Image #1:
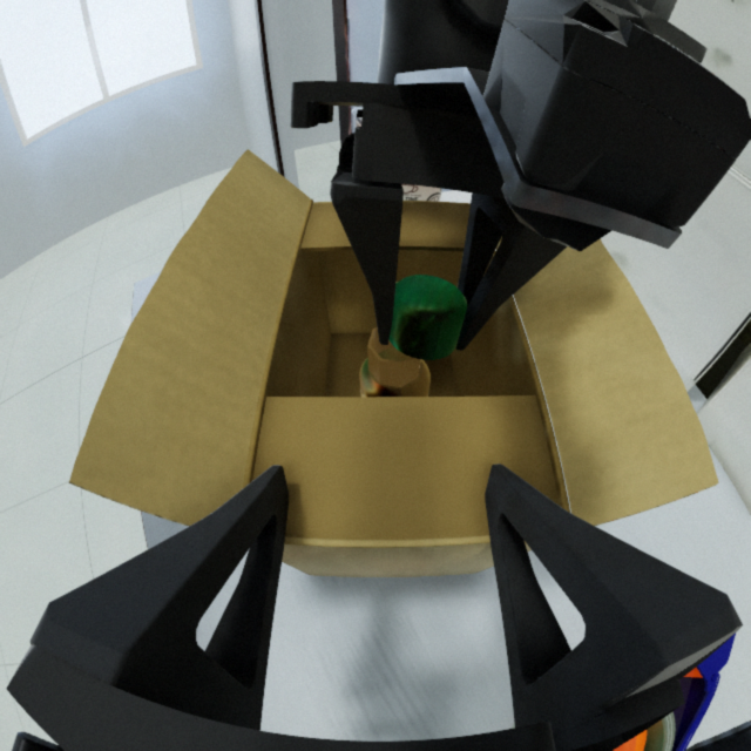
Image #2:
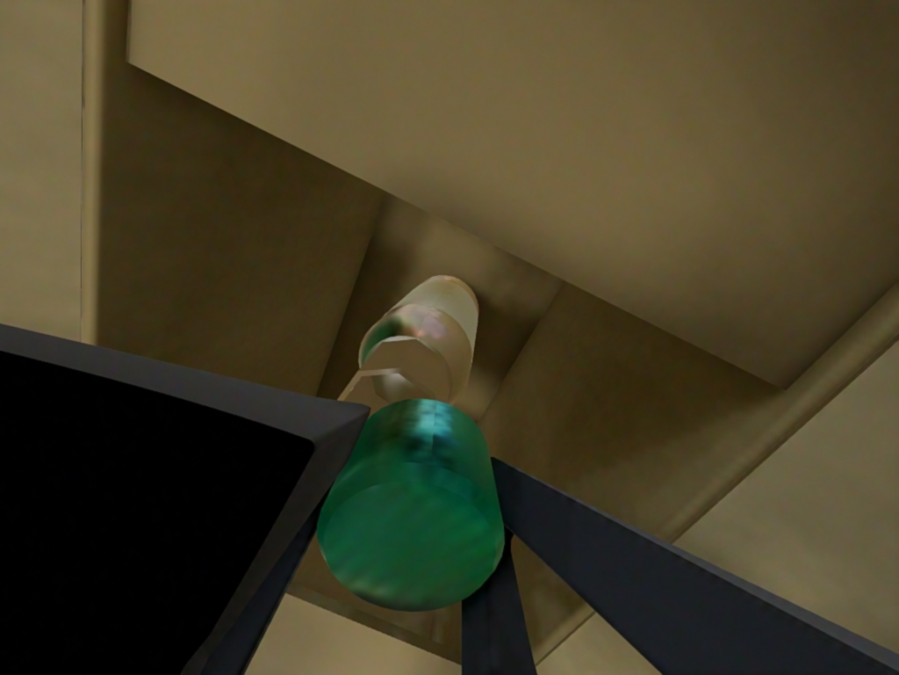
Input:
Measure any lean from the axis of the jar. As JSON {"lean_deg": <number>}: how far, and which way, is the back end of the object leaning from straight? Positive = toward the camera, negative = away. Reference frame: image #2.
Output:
{"lean_deg": 5}

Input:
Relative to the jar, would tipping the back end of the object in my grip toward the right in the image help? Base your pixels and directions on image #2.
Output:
No

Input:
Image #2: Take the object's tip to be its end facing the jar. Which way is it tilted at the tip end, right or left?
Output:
left

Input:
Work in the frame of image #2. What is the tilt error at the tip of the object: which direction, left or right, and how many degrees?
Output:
Left, 6°

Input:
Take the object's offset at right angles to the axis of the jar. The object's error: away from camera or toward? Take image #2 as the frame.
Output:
Away from the camera.

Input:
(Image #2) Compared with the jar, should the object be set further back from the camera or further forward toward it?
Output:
Further forward

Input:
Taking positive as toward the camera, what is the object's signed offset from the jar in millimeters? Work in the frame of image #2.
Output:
-3.3 mm

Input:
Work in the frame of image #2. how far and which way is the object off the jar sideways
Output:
11.1 mm right

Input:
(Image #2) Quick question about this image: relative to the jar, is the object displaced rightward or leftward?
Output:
It's displaced rightward.

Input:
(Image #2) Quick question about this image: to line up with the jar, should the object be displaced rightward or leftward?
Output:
It should be displaced leftward.
